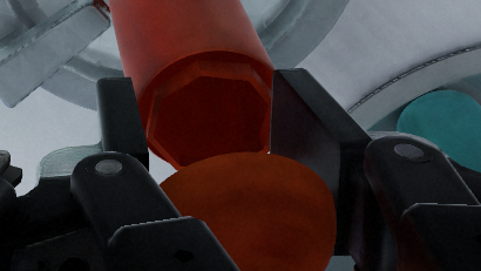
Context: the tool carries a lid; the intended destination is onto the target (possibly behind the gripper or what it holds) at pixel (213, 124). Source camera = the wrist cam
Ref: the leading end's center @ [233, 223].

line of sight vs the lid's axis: 48°

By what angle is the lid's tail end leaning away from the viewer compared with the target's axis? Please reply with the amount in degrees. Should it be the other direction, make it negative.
4
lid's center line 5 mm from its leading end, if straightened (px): [238, 244]

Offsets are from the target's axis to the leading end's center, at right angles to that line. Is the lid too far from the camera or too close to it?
Too close to the camera, by 4.4 mm.

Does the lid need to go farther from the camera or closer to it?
Farther from the camera, by 4.4 mm.
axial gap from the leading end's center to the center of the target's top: 34.6 mm
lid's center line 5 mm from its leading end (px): [239, 245]
